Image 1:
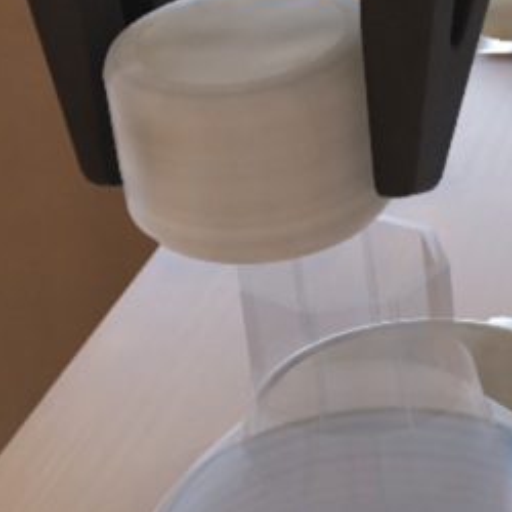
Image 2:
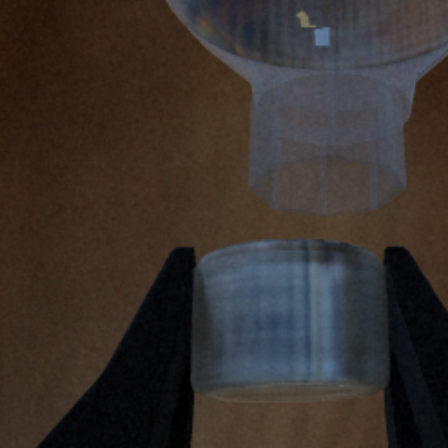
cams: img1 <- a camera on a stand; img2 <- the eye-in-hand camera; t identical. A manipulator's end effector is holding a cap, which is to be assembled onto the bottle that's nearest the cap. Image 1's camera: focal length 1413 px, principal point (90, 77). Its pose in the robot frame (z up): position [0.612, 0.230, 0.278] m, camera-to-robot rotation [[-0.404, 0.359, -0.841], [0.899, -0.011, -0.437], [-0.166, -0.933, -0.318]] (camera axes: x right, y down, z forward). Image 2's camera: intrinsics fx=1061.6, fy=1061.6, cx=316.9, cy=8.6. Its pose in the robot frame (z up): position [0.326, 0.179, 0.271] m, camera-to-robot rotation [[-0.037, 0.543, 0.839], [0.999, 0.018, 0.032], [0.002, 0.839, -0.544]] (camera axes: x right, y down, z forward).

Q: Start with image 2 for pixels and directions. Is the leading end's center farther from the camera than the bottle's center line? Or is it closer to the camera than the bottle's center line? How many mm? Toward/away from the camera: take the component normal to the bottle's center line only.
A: 4 mm farther

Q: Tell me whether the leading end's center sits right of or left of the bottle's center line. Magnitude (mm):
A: 6 mm left

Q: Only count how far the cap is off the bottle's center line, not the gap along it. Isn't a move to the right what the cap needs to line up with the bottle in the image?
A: Yes

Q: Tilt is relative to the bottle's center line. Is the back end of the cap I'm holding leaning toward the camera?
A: No.

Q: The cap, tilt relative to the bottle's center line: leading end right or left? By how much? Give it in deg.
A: 1° left

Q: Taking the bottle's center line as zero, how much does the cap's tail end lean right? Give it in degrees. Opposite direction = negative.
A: 1
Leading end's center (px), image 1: (265, 195)
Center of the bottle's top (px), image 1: (338, 258)
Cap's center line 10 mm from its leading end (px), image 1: (252, 114)
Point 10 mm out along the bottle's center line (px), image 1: (327, 175)
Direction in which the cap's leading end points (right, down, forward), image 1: [0.19, 0.88, 0.43]
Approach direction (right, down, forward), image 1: [0.17, 0.93, 0.32]
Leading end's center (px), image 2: (288, 258)
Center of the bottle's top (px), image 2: (327, 187)
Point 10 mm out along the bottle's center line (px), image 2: (327, 250)
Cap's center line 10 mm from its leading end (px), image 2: (289, 326)
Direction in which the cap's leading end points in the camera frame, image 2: [-0.02, -0.90, 0.44]
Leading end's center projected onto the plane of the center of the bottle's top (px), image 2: (289, 199)
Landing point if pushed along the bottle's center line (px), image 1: (276, 275)

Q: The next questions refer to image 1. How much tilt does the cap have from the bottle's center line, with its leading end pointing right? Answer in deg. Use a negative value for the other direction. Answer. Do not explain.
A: 1
